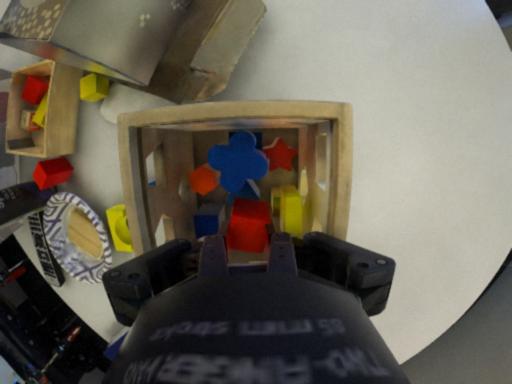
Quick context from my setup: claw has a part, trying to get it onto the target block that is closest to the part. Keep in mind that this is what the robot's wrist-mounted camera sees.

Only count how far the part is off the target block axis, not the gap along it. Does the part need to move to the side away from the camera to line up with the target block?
No
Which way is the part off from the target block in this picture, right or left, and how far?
Right, 7 mm
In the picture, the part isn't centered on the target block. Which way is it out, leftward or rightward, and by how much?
Rightward, 7 mm
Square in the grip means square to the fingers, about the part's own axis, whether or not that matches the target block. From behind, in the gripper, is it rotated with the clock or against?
with
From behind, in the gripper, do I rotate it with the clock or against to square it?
against
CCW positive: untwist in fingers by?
+13°
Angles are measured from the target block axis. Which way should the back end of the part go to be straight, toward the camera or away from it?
Toward the camera, by 6°.
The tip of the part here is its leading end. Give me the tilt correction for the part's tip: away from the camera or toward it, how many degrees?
Away from the camera, 6°
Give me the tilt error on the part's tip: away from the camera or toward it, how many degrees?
Toward the camera, 6°
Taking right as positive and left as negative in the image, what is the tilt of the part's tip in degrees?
-5°
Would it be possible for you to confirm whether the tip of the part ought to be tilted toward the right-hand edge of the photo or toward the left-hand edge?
It ought to be tilted toward the right-hand edge.
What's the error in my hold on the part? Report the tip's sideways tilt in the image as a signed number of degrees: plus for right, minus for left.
-5°
